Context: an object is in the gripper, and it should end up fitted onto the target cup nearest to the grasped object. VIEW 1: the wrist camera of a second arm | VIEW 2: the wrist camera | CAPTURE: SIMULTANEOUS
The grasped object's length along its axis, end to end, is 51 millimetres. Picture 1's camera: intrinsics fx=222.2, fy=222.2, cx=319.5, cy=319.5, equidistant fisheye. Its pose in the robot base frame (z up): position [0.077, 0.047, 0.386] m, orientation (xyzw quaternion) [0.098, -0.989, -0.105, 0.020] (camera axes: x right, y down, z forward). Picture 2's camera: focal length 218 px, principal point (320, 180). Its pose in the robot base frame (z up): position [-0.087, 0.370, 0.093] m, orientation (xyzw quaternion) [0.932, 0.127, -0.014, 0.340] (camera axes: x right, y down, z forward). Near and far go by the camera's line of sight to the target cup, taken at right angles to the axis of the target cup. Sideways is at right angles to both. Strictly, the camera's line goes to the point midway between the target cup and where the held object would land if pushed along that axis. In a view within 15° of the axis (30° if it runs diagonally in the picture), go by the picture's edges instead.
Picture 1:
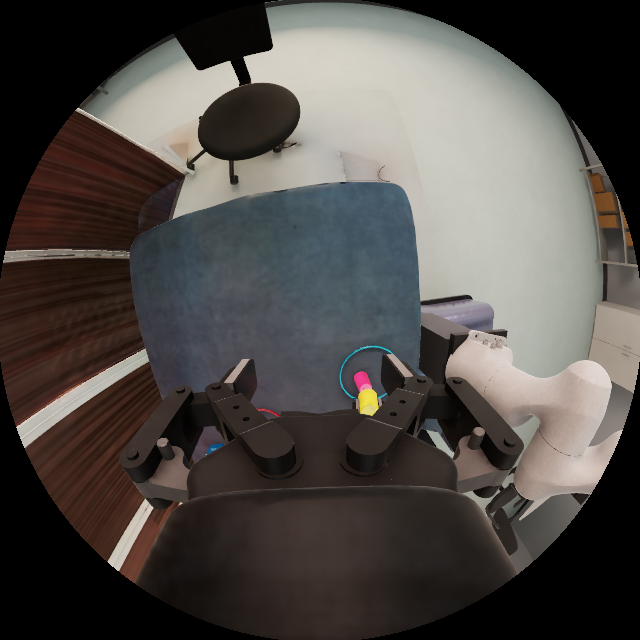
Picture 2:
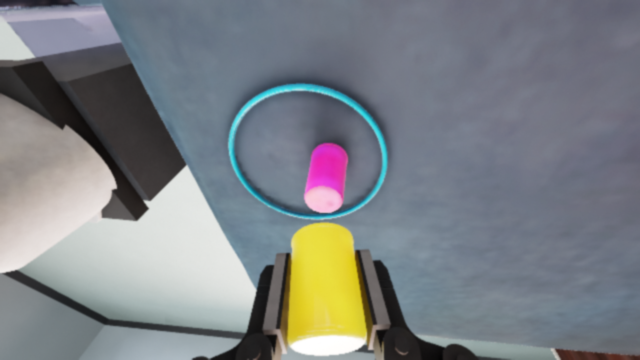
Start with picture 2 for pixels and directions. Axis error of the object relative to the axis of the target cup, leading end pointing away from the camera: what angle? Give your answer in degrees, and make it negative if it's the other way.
1
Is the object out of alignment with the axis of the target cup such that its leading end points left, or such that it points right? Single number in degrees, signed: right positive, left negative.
-9
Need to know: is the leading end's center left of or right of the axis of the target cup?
Right
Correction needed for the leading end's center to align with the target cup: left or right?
Left
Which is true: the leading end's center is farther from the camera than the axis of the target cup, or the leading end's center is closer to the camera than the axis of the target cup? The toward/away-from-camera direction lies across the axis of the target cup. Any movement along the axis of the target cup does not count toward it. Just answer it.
Farther
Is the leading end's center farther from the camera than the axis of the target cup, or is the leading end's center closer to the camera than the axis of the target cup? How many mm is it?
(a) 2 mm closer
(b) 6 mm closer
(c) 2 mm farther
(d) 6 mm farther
c
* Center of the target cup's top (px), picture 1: (365, 389)
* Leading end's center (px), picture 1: (367, 396)
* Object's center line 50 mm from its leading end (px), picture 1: (369, 411)
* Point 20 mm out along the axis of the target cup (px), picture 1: (367, 394)
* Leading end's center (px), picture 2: (322, 242)
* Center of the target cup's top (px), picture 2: (323, 201)
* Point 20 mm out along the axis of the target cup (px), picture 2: (320, 222)
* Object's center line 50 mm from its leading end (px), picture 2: (327, 342)
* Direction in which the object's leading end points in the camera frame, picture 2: [-0.04, -0.63, 0.77]
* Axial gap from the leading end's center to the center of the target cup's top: 33 mm
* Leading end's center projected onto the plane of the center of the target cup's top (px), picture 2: (327, 203)
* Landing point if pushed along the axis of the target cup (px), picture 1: (364, 388)
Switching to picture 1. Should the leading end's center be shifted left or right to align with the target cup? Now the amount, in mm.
Right, 2 mm
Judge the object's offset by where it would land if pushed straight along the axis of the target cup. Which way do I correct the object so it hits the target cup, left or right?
right
